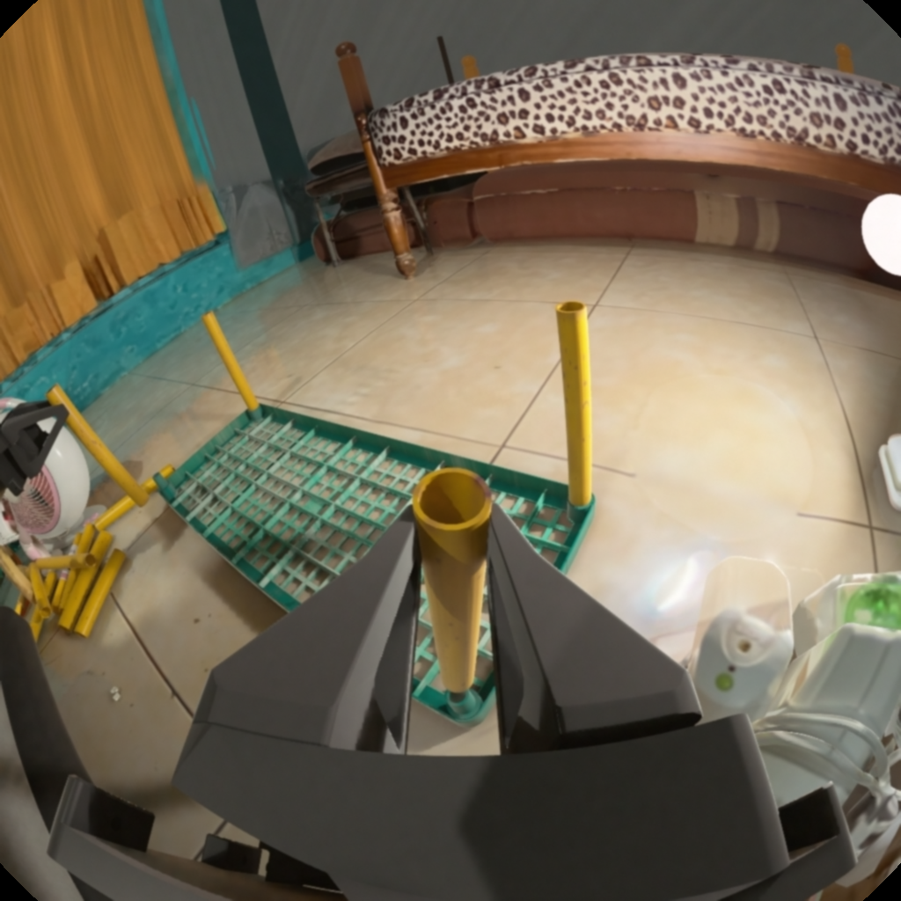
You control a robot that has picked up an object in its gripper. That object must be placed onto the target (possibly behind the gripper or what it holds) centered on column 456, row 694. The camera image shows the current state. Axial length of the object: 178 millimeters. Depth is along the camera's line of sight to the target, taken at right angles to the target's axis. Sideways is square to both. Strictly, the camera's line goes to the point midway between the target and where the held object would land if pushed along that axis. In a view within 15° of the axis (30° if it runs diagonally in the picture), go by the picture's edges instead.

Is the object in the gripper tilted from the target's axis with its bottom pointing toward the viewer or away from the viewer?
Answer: Away
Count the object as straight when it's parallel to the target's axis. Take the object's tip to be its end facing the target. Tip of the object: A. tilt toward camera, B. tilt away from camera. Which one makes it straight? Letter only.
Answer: A
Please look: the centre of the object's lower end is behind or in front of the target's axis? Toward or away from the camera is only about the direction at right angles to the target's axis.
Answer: Behind
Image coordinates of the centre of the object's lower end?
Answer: [457, 677]
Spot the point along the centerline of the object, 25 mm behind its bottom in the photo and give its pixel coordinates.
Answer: [457, 667]
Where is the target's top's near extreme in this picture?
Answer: [463, 703]
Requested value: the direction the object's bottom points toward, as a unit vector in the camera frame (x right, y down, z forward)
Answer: [0.02, 0.71, 0.71]
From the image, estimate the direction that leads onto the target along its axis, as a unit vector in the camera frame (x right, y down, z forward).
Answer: [0.22, 0.75, 0.63]
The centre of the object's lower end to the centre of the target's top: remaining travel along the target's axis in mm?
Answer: 11.5 mm
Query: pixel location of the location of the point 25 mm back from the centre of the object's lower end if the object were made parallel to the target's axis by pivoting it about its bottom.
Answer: [448, 663]
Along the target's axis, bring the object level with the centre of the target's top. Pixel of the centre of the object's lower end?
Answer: [461, 683]
